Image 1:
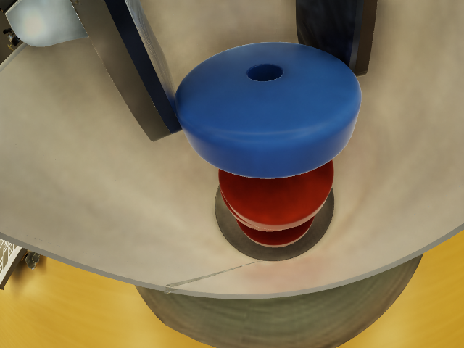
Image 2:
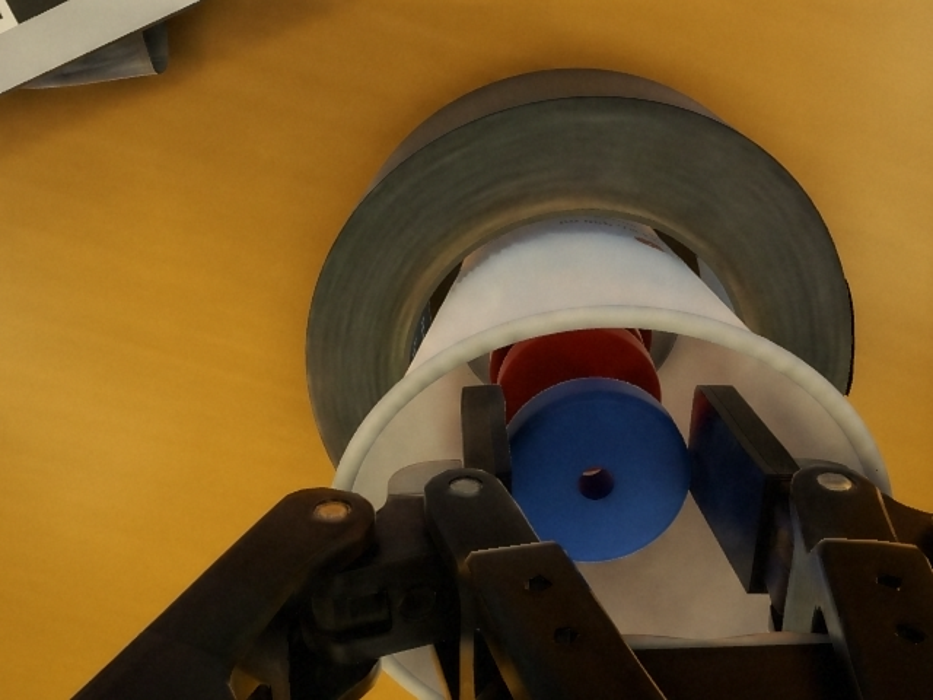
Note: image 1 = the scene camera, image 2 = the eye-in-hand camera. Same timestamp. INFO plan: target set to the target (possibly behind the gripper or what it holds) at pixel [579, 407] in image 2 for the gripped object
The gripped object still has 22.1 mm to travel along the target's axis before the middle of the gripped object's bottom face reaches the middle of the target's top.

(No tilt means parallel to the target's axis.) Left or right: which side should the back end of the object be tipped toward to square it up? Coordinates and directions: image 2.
Left

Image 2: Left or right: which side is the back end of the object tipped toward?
Right

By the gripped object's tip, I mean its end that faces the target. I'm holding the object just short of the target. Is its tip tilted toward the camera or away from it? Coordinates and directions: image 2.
Away from the camera.

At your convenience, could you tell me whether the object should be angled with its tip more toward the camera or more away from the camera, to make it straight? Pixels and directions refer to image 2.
Toward
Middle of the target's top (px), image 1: (275,163)
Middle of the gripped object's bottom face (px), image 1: (268,111)
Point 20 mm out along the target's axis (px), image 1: (270,119)
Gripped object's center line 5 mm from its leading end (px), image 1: (267,92)
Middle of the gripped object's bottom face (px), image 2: (588,459)
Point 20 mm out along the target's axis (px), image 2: (586,455)
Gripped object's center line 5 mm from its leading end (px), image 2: (592,471)
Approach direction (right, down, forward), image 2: [0.04, -0.44, 0.90]
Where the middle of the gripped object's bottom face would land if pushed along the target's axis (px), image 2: (579,405)
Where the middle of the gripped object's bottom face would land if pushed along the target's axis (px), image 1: (274,162)
